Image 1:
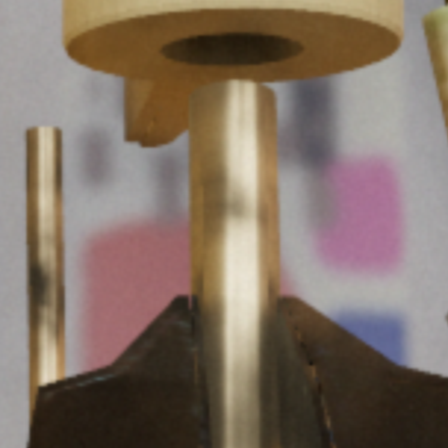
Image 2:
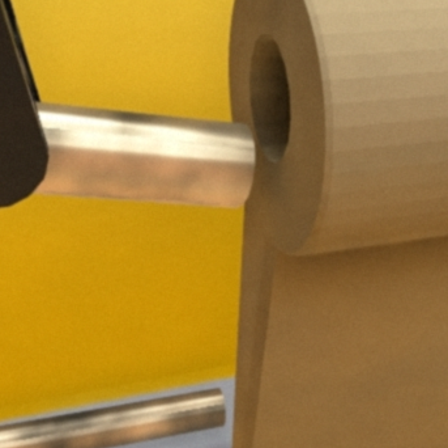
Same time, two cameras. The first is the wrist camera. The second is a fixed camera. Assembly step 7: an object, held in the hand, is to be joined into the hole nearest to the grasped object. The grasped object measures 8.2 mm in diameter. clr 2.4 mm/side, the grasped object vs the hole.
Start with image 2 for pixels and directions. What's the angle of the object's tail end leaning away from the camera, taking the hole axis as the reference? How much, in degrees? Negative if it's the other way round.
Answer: -4.5

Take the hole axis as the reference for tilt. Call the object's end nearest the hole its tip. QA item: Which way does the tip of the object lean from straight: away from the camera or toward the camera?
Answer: The tip leans 4.5° away from the camera.

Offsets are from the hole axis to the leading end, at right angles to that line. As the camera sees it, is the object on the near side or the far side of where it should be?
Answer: the far side

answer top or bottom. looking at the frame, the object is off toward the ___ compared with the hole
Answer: bottom

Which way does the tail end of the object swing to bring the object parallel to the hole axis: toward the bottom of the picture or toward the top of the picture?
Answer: Down

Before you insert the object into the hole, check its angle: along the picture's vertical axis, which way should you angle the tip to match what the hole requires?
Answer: Up
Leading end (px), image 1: (232, 97)
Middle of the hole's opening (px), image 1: (231, 50)
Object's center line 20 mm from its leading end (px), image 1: (235, 299)
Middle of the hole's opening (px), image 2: (268, 97)
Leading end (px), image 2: (240, 165)
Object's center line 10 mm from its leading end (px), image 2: (145, 156)
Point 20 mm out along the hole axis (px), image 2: (70, 113)
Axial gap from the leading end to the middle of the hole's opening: 3.0 mm
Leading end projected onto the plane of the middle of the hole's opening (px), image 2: (267, 162)
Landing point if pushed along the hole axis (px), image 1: (232, 66)

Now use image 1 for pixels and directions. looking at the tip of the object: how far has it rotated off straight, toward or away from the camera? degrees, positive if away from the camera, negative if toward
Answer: +11.1°

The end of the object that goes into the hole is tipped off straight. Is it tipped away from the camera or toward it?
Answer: away
